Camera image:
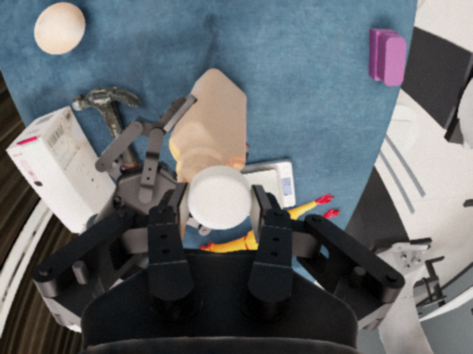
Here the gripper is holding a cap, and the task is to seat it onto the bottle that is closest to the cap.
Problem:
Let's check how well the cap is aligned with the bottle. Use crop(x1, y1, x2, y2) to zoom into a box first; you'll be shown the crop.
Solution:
crop(100, 100, 280, 280)
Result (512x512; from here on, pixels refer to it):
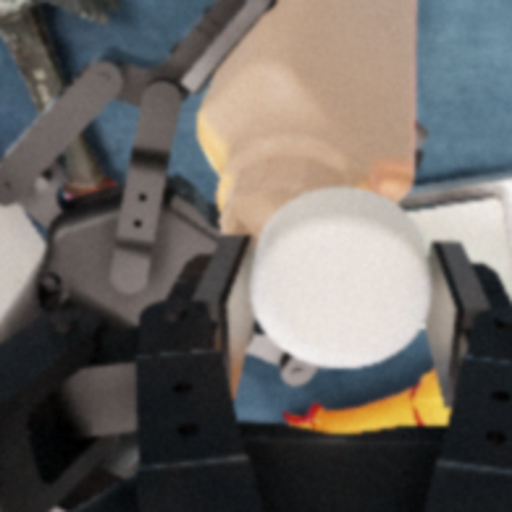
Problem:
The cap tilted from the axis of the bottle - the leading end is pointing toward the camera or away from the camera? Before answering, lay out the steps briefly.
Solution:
If it were straight, the cap would be seen about 48° from end-on
It's seen about 32° from end-on
Its back end leans 48 - 32 = 16° toward the camera, so its leading end points away from the camera
=> away
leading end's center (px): (341, 263)
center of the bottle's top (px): (289, 236)
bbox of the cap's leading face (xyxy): [255, 185, 426, 331]
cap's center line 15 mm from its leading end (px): (340, 299)
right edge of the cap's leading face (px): (426, 274)
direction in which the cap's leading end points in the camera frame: [-0.04, -0.48, 0.88]
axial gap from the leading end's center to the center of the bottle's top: 8.2 mm
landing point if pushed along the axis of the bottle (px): (344, 239)
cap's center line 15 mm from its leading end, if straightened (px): (336, 312)
